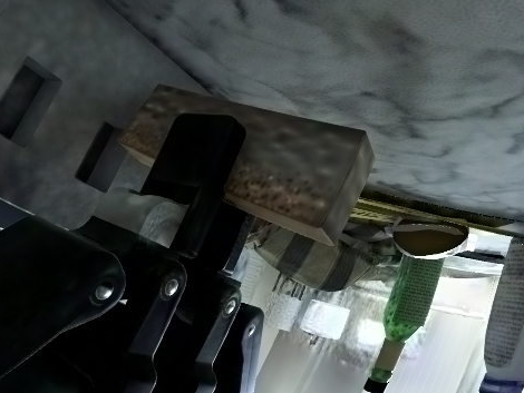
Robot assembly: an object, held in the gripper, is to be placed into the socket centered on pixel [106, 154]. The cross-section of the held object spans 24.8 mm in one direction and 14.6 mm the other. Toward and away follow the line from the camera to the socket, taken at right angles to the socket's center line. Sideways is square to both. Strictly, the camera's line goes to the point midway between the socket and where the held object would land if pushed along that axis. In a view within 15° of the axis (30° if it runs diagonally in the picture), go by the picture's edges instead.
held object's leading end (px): (148, 122)
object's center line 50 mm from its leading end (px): (266, 164)
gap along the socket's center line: 12 mm
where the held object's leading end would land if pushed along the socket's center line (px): (128, 118)
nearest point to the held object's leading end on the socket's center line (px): (125, 160)
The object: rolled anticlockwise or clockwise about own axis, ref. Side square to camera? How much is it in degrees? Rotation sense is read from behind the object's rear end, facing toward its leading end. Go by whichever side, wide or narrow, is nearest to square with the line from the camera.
clockwise, 19°
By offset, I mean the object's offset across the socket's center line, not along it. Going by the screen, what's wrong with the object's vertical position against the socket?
It's high
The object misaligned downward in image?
No
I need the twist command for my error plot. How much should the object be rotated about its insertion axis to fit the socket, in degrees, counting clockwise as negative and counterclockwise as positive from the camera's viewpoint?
8°
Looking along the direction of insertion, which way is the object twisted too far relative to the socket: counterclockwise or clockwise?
clockwise
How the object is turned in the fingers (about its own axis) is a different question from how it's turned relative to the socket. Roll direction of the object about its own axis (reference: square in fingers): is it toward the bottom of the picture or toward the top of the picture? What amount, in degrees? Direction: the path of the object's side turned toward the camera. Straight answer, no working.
up, 4°
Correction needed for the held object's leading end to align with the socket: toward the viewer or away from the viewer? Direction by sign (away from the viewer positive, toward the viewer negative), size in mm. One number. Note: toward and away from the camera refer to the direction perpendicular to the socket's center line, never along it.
-6
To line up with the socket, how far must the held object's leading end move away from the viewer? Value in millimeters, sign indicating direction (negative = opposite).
-6
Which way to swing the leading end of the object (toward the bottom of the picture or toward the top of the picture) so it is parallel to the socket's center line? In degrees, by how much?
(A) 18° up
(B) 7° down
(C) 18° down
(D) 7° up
B
